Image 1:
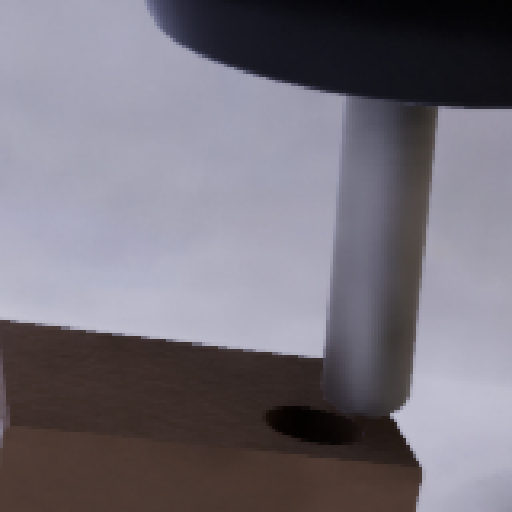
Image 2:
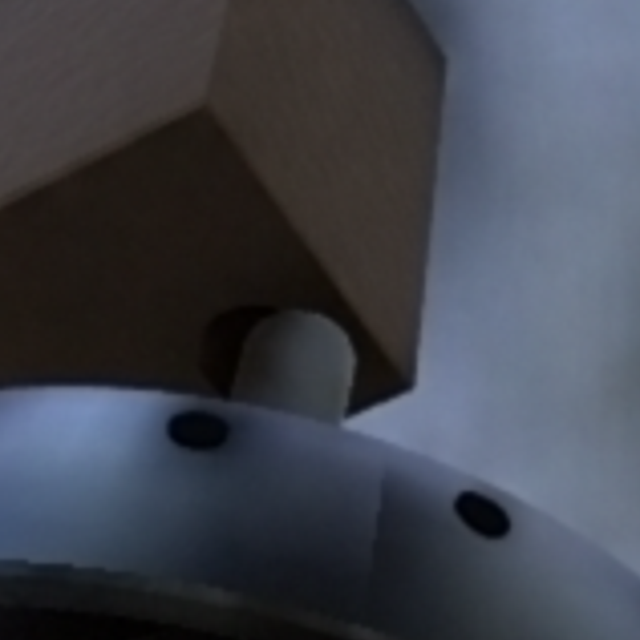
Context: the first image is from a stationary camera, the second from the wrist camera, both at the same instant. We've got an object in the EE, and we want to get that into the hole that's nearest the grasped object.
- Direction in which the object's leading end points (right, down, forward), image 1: [-0.13, 0.87, 0.48]
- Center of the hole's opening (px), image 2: (258,356)
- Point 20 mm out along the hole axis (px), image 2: (225,535)
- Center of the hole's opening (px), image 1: (314,425)
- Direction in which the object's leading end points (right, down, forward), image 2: [0.16, -0.67, 0.73]

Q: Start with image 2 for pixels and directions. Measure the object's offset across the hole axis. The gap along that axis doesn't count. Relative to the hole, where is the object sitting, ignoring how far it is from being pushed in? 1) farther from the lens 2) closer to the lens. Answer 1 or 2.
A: 2
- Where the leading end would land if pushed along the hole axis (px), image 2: (304,326)
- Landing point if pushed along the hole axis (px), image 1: (360,427)
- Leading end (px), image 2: (301,344)
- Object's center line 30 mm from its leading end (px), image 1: (395,61)
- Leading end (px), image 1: (364,405)

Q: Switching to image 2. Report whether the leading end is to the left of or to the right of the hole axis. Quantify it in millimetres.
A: Right, 2.9 mm

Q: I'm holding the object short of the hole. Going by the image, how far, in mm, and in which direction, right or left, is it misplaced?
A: 2.9 mm, right
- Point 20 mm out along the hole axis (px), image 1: (353,200)

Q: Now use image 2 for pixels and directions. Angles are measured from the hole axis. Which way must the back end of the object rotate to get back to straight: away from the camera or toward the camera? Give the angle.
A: Toward the camera, 6°

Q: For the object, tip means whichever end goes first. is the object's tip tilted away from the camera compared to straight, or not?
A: no

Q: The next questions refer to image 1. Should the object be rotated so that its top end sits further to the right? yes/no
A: yes

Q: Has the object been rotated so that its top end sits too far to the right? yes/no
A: no
